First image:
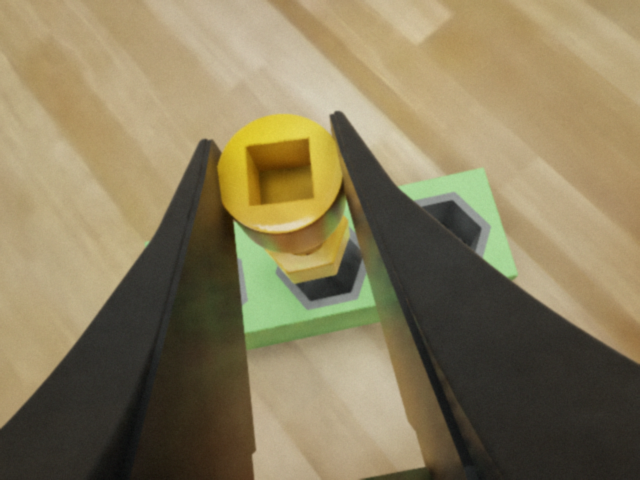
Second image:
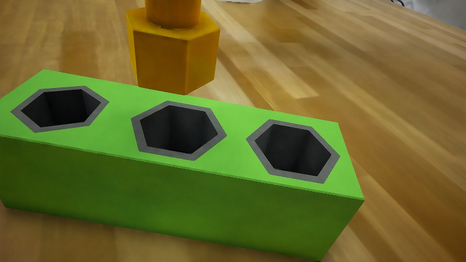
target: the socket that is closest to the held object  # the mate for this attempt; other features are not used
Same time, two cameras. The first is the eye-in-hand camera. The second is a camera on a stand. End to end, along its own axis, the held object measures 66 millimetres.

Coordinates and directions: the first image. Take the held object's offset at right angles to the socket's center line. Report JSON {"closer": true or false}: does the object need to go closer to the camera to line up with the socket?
{"closer": true}
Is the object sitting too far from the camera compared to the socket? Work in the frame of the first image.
Yes
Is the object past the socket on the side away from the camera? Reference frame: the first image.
Yes
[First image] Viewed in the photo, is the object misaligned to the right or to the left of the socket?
Left
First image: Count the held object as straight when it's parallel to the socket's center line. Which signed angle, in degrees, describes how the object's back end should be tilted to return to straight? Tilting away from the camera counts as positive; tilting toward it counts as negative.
+2°
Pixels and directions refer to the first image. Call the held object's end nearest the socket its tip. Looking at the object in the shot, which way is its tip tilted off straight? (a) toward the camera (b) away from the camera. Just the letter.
b
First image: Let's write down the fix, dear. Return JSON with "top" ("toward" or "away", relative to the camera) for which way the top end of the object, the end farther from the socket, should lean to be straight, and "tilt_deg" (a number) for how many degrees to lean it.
{"top": "away", "tilt_deg": 2}
